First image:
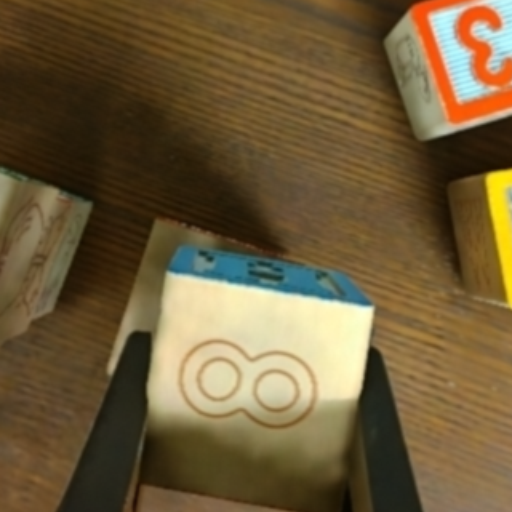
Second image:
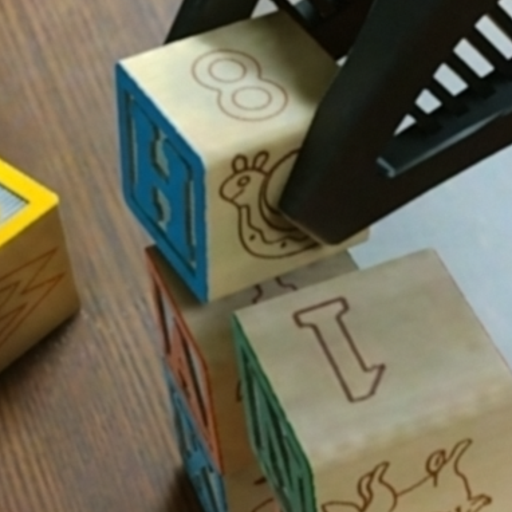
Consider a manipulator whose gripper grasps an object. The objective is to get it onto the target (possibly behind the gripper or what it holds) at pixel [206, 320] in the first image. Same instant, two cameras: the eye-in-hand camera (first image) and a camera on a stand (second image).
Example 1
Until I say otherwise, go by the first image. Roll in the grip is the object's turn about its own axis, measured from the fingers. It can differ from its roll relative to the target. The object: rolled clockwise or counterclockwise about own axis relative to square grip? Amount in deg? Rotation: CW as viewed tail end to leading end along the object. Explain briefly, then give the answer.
Across its leading end, its midline runs from [167, 327] to [330, 356]
Square in the fingers, that would run from [166, 335] to [331, 348]
So it's rolled about 5° clockwise
Answer: clockwise, 5°
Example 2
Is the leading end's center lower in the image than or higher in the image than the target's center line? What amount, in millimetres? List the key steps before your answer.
Leading end at [248, 342], target at [206, 320]
Gap along the axis ≈ 3.0 mm
Pushed straight on, it lands at [248, 339]
Its miss has a component of 19.7 px down in the image
Scale that way ≈ 5.67 px/mm
Offset = 19.7 / 5.67 = 3.5 mm
Answer: lower, 3.5 mm
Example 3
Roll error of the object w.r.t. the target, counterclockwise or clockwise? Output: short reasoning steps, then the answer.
Across its leading end, its midline runs from [167, 327] to [330, 356]
Matched to the target, that would run from [169, 316] to [328, 367]
So it's rolled about 8° counterclockwise
Answer: counterclockwise
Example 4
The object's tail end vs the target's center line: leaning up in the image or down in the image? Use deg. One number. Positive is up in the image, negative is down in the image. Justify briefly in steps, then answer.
Leading end at [248, 342]
20 mm back along its center line: [251, 374]
If it were straight, that would be at [253, 360]
The difference has a component of 14.3 px down in the image
At about 6.86 px/mm, that's 14.3 / 6.86 = 2.1 mm
Its tail end leans asin(2.1 / 20) = 6° that way, so its leading end points up in the image
Answer: -6
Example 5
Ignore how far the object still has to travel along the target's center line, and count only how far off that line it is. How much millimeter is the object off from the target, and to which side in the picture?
7.5 mm to the right
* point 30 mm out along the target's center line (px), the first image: [202, 343]
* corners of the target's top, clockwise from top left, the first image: [156, 215], [307, 264], [259, 428], [104, 376]
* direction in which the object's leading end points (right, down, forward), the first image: [0.03, 0.04, 1.00]
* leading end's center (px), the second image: [244, 223]
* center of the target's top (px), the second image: [258, 270]
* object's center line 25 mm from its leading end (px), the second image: [243, 102]
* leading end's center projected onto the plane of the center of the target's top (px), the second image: [246, 236]
